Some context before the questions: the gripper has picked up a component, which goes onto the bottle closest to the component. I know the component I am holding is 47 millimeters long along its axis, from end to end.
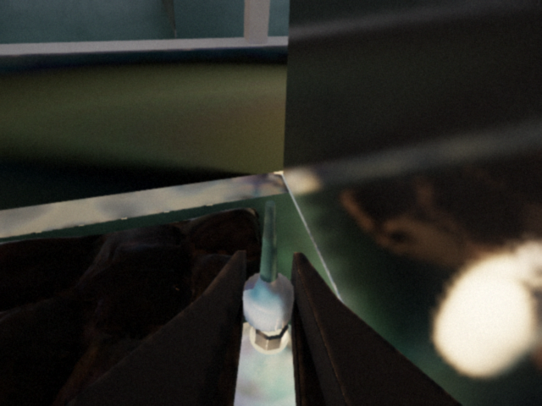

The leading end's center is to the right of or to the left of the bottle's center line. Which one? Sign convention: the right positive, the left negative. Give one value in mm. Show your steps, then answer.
Leading end at (267, 308), bottle at (270, 323)
Gap along the axis ≈ 12.3 mm
Pushed straight on, it lands at (265, 327)
Its miss has a component of 4.9 px to the left
Scale that way ≈ 2.88 px/mm
Offset = 4.9 / 2.88 = 1.7 mm
Answer: -1.7

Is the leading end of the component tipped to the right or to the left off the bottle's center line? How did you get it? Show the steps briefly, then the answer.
Leading end at (267, 308)
30 mm back along its center line: (269, 249)
If it were straight, that would be at (276, 248)
The difference has a component of 6.8 px to the left
At about 3.77 px/mm, that's 6.8 / 3.77 = 1.8 mm
Its rear end leans asin(1.8 / 30) = 3° that way, so its leading end points to the right
Answer: Right

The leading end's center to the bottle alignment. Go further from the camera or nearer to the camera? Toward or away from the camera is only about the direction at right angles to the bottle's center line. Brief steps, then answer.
Leading end at (267, 308), bottle at (270, 323)
Gap along the axis ≈ 12.3 mm
Pushed straight on, it lands at (265, 327)
Its miss has a component of 5.1 px nearer to the camera
Scale that way ≈ 2.66 px/mm
Offset = 5.1 / 2.66 = 1.9 mm
Answer: Further
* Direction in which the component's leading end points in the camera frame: [-0.02, 0.73, 0.68]
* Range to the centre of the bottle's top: 13.2 cm
